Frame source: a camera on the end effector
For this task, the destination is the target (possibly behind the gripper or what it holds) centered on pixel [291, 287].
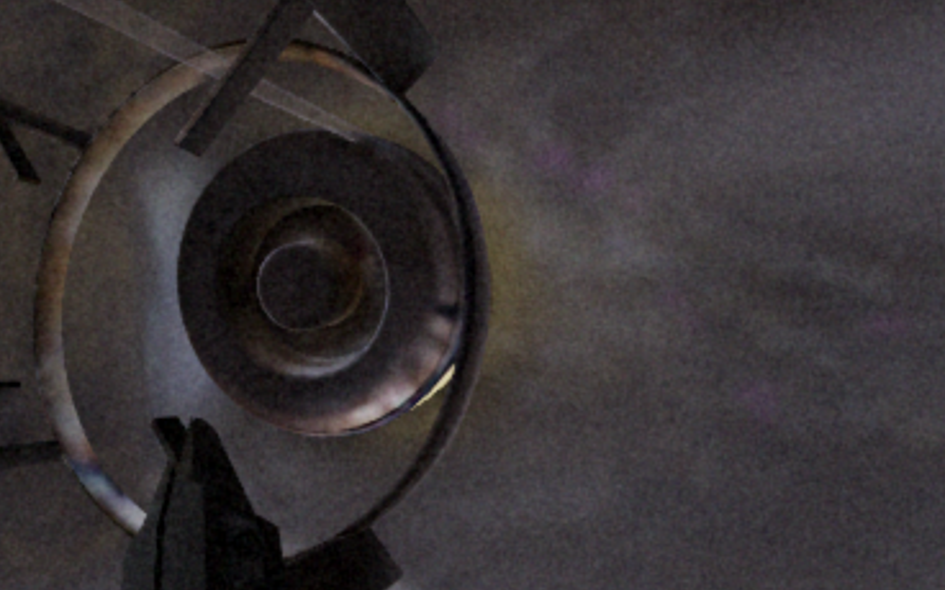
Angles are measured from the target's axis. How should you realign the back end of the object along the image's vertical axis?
Tilt it down
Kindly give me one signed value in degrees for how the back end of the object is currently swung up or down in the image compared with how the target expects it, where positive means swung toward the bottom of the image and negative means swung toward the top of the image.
-12°
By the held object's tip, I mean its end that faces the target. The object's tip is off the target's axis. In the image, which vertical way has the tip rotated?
Down
